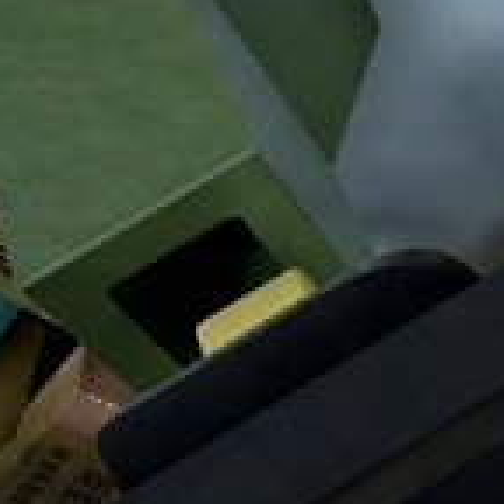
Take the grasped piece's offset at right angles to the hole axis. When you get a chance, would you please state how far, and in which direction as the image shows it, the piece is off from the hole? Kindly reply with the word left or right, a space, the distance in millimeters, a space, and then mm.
right 5 mm

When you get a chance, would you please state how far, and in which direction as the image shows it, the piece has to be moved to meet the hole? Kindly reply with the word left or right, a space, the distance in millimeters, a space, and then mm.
left 5 mm

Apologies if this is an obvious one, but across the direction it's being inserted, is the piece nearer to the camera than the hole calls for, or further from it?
further

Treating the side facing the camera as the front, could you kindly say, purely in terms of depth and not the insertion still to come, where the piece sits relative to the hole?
Behind it

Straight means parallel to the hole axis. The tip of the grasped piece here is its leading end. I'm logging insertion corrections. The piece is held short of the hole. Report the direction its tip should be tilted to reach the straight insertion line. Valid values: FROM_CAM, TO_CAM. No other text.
TO_CAM

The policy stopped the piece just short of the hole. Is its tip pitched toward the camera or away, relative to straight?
Its tip is pitched away from the camera.
